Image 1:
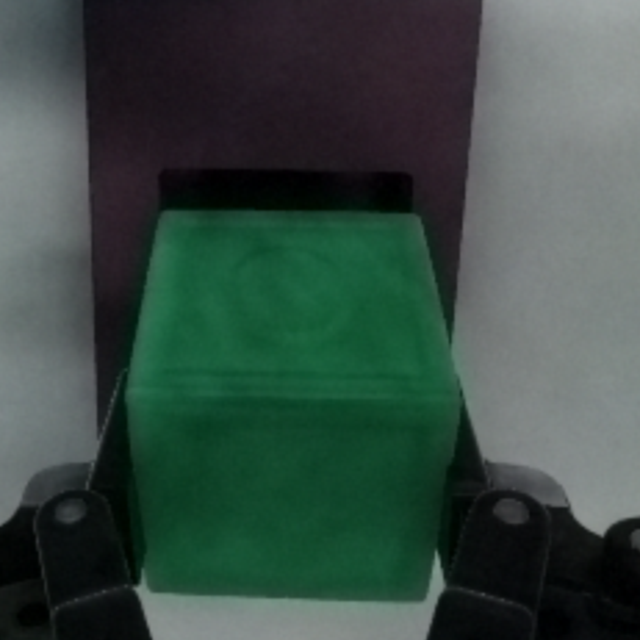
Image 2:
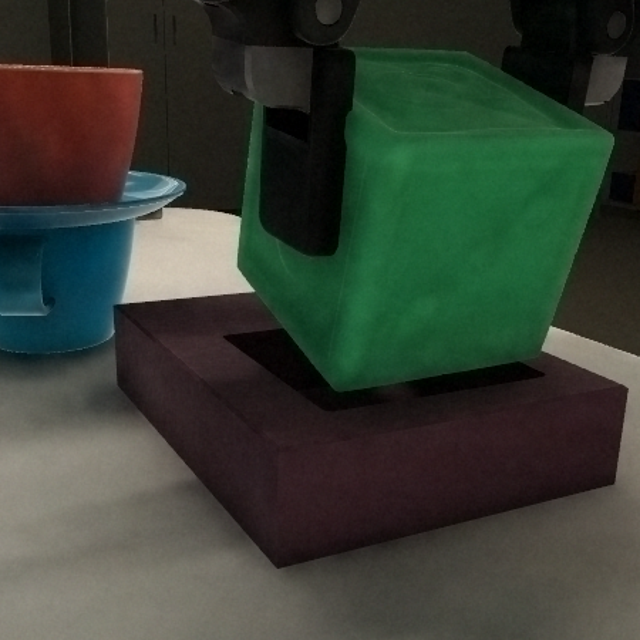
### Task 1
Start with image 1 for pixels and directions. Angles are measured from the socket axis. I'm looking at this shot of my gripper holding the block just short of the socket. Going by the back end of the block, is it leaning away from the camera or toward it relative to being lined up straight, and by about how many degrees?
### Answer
Away from the camera, 17°
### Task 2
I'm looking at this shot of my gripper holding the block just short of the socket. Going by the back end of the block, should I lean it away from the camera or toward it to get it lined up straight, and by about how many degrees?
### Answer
Toward the camera, 17°
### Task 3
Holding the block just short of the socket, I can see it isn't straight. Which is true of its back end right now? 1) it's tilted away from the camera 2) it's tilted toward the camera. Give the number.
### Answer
1
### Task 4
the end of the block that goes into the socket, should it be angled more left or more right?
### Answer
left
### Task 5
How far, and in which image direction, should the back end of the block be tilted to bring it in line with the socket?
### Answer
2° to the right
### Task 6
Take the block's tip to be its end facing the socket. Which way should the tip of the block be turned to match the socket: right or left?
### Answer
Left
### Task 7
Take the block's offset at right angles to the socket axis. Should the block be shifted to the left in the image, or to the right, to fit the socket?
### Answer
It should be shifted to the left.
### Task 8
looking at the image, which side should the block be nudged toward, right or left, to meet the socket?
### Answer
left
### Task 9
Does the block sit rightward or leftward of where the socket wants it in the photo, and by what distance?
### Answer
Rightward, 0.7 mm
